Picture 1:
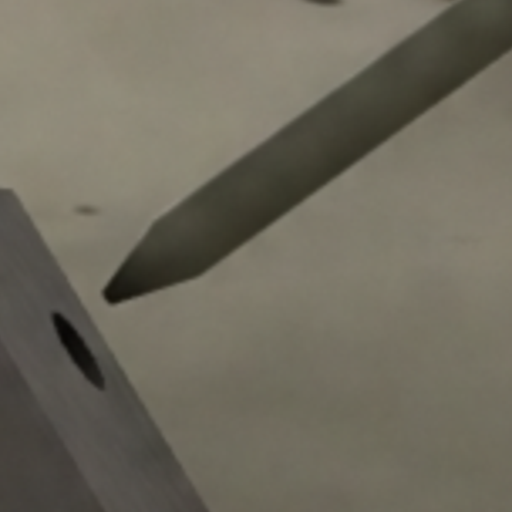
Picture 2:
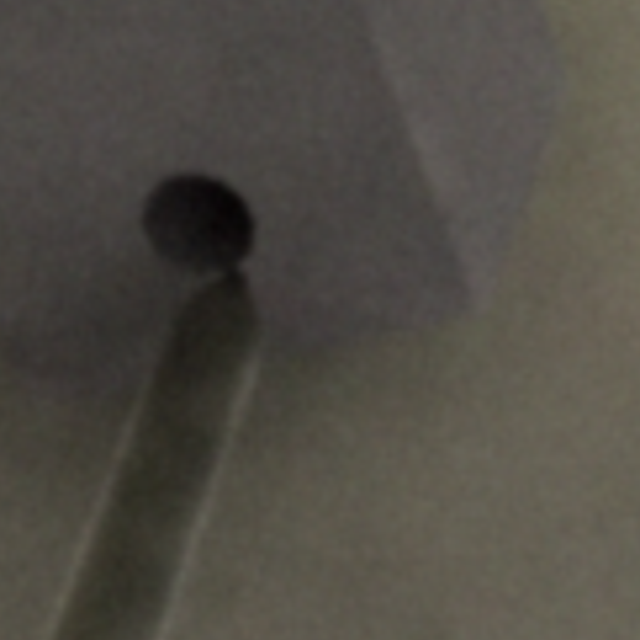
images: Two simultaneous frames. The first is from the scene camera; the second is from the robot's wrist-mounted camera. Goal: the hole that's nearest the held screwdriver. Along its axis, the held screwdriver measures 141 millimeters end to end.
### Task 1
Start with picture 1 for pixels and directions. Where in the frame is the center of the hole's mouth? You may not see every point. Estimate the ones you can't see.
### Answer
(78, 350)

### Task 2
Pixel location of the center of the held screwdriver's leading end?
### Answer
(106, 298)

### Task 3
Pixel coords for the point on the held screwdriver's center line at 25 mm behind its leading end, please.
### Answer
(403, 83)

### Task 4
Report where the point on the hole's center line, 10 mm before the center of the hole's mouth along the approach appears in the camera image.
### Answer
(205, 273)

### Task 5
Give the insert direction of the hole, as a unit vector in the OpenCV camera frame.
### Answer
[-0.85, 0.52, -0.03]

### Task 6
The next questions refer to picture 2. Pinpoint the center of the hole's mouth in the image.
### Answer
(198, 225)

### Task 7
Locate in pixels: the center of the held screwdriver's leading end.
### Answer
(236, 277)

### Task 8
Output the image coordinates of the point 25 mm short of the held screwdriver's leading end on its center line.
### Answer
(142, 533)

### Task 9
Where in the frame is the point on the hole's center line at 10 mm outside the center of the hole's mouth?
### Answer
(150, 324)

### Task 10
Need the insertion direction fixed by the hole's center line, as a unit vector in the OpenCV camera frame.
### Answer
[0.28, -0.61, 0.74]

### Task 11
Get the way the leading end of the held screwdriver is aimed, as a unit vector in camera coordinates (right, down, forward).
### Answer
[0.23, -0.58, 0.78]

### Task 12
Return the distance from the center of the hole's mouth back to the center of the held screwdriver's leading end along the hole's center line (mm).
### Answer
3.0 mm

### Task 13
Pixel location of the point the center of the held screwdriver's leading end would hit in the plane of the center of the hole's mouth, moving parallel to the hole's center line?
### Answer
(249, 248)

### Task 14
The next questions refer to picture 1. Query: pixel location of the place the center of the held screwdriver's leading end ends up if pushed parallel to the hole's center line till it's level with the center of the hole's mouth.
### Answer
(68, 321)

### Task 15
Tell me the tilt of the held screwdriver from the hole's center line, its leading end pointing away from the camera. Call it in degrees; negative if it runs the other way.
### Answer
0.7

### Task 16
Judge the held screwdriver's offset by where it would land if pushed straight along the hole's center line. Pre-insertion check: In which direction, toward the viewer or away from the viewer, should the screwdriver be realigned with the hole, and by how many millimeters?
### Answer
Toward the viewer, 2.3 mm

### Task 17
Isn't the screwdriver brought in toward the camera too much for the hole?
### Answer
No

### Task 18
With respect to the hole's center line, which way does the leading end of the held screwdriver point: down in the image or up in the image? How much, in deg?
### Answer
down, 4.5°

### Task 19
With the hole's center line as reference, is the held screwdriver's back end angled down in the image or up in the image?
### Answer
up
